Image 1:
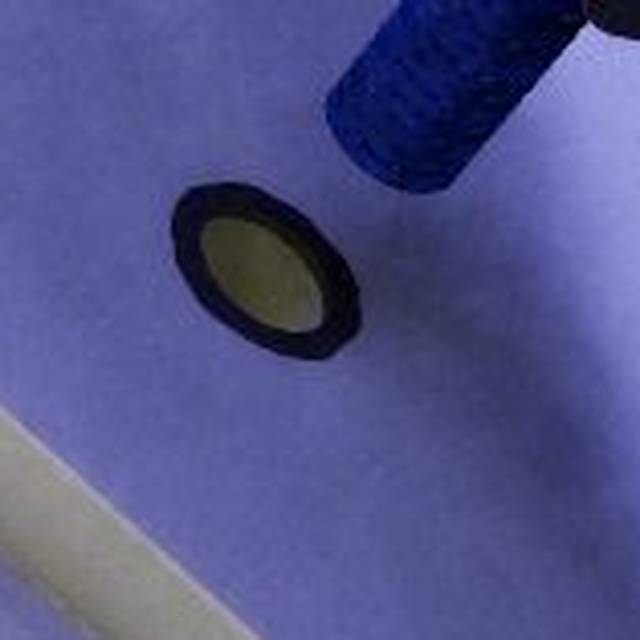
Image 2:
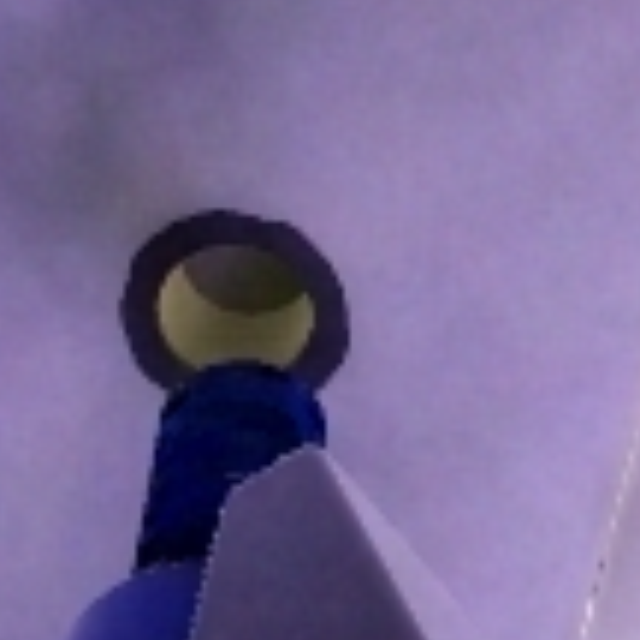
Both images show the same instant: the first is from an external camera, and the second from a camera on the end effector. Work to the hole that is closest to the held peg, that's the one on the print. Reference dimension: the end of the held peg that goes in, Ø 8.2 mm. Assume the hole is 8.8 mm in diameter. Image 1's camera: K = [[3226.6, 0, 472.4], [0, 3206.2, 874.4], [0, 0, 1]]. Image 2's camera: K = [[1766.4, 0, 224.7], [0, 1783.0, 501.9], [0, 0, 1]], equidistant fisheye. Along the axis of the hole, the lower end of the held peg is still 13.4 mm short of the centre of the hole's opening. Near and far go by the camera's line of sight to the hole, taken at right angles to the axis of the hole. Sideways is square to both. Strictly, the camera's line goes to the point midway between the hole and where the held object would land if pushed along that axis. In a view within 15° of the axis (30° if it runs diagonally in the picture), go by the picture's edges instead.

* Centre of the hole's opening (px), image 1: [266, 269]
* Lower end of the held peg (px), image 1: [391, 137]
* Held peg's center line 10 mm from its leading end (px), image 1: [490, 15]
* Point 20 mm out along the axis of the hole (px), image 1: [464, 40]
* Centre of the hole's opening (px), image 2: [234, 317]
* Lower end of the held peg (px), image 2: [242, 429]
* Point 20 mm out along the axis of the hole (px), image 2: [194, 501]
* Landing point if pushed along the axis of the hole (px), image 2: [263, 314]
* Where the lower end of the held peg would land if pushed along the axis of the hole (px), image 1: [261, 287]
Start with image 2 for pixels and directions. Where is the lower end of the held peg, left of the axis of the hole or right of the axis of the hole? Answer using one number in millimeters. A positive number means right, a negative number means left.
1.6
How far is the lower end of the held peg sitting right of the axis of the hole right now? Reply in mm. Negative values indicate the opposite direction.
1.6
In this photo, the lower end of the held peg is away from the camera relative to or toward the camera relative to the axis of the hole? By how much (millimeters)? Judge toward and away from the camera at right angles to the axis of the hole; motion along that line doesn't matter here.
0.6 mm toward
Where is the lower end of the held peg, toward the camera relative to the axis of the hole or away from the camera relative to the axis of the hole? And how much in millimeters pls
0.6 mm toward
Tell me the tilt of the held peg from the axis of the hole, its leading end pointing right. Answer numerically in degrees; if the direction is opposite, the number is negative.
-2
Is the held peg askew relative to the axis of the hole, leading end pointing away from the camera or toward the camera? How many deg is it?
1° toward
